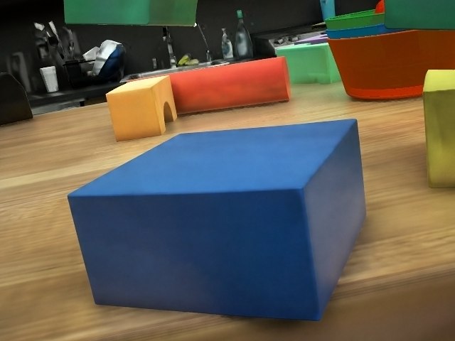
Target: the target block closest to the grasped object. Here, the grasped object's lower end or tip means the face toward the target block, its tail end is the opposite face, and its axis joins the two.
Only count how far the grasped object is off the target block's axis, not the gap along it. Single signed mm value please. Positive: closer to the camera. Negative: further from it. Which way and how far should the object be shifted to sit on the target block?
22
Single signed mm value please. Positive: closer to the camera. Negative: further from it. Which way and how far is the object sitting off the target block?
-22
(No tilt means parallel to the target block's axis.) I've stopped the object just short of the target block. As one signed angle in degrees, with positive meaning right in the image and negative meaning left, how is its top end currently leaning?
10°
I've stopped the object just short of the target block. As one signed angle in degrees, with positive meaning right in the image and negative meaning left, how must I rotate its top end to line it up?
-10°
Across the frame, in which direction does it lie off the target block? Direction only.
right
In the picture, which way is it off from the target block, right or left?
right
